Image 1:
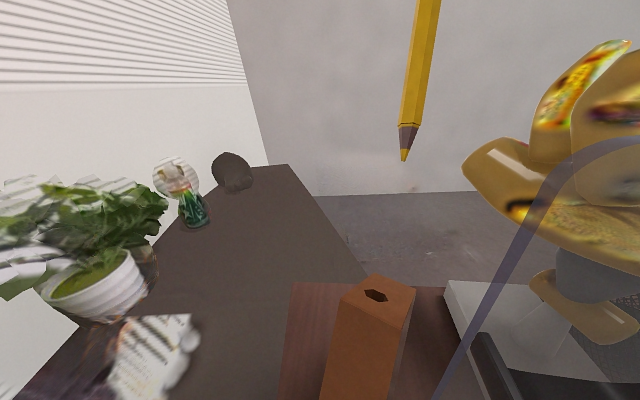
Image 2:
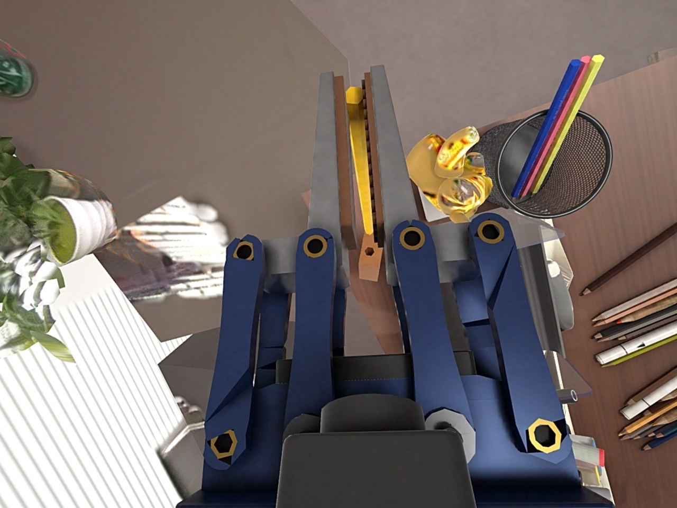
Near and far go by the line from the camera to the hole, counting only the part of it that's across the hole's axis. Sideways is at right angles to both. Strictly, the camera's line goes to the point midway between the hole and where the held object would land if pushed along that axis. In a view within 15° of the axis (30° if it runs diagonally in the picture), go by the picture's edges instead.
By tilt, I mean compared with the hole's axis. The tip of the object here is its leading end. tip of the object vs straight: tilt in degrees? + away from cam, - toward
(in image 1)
+6°

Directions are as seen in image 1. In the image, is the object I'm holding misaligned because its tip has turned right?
Yes

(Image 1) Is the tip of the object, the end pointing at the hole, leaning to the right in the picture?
Yes

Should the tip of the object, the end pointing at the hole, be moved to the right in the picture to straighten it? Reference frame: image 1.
No

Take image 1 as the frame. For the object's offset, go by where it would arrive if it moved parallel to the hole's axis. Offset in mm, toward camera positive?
3.3 mm
